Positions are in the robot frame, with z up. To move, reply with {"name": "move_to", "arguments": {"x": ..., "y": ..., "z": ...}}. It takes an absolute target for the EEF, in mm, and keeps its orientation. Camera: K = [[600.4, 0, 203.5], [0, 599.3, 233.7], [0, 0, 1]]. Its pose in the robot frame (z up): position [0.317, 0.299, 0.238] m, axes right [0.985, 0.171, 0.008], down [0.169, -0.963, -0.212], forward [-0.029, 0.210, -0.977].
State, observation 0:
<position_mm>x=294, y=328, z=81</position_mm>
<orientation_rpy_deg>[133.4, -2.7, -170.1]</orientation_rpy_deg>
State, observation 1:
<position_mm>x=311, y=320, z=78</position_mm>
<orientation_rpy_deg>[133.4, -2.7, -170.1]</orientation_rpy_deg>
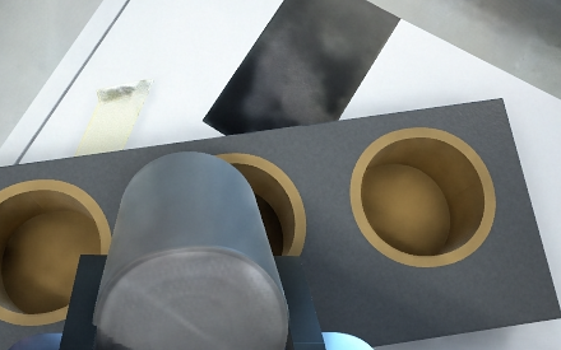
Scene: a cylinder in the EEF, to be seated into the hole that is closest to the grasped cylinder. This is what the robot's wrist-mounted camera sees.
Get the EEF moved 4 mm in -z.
{"name": "move_to", "arguments": {"x": 311, "y": 320, "z": 74}}
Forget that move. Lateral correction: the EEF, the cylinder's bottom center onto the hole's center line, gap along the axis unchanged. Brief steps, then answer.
Now at x=311, y=320, z=78
Move by x=14, y=6, z=0
x: 311 + 14 = 325
y: 320 + 6 = 326
z: 78 + 0 = 78
So: {"name": "move_to", "arguments": {"x": 325, "y": 326, "z": 78}}
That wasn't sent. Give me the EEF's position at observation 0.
x=294, y=328, z=81
